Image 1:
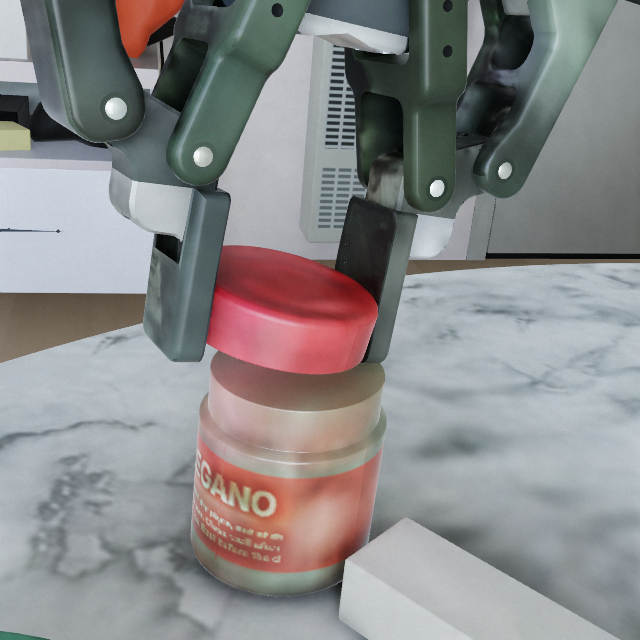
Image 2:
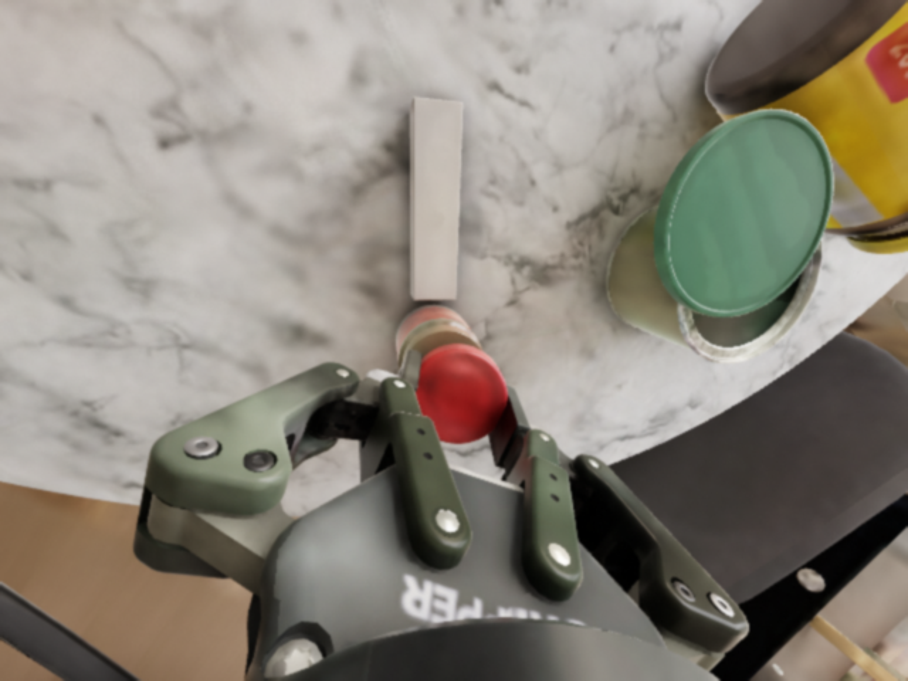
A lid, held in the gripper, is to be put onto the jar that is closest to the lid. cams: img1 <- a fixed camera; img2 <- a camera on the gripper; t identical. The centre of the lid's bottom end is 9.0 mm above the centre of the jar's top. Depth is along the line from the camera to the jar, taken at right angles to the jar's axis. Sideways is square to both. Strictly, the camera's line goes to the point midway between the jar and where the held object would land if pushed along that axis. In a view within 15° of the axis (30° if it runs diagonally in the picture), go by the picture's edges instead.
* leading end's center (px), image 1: (272, 328)
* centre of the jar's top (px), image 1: (298, 366)
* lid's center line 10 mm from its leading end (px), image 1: (283, 289)
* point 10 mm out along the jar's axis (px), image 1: (301, 328)
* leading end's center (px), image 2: (457, 389)
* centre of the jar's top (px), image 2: (445, 371)
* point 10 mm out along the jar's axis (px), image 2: (449, 380)
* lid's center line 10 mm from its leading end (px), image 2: (459, 397)
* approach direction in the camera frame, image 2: [-0.21, -0.31, 0.93]
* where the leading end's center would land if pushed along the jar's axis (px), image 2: (453, 381)
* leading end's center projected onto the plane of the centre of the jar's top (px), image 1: (270, 362)
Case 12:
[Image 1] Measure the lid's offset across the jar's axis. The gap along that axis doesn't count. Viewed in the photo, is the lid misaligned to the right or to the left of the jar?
Left
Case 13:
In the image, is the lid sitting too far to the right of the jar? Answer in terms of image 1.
No
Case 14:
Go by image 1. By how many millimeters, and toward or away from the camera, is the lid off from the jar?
0.8 mm away from the camera.
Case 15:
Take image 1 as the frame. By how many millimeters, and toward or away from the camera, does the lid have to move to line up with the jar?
0.8 mm toward the camera.
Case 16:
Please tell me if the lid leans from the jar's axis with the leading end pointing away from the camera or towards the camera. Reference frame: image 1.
towards
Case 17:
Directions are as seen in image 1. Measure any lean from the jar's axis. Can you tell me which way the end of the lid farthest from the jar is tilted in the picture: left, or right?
Right
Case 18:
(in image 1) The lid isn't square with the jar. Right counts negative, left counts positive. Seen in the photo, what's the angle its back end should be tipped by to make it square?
11°
